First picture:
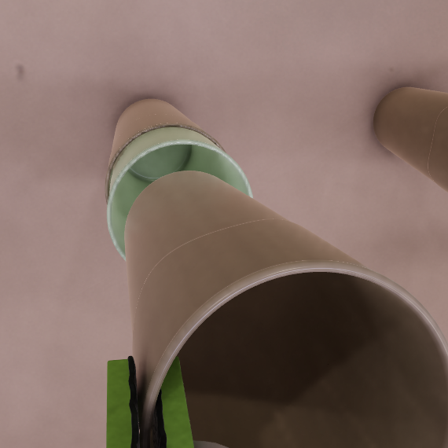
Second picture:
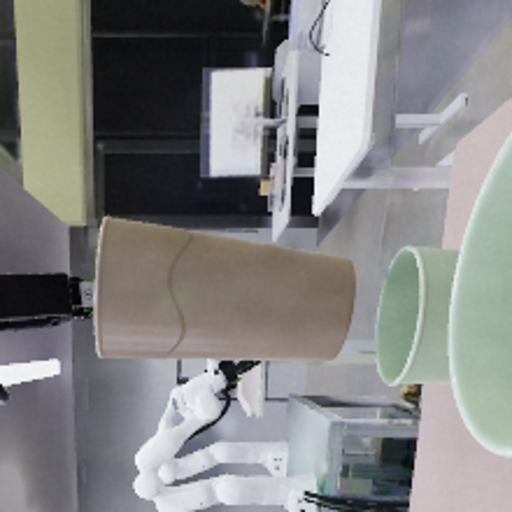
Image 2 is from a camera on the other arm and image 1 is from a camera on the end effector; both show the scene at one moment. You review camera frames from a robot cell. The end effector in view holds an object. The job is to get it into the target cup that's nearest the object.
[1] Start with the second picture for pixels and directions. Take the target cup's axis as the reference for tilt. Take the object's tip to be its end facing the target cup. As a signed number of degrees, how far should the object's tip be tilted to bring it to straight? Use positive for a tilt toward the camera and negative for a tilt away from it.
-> +3°

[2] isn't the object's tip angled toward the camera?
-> no

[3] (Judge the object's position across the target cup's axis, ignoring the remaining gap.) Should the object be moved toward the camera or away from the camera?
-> toward the camera

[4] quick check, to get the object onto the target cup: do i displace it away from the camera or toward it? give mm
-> toward the camera, 3.0 mm

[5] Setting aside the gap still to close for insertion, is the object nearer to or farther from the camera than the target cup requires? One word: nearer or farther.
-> farther

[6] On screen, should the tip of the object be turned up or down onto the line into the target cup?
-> up

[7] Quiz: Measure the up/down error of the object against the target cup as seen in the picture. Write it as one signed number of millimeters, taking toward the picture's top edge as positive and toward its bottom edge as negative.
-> +4.1 mm

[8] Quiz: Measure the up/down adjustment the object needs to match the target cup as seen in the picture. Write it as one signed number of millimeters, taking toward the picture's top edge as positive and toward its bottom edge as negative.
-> -4.1 mm
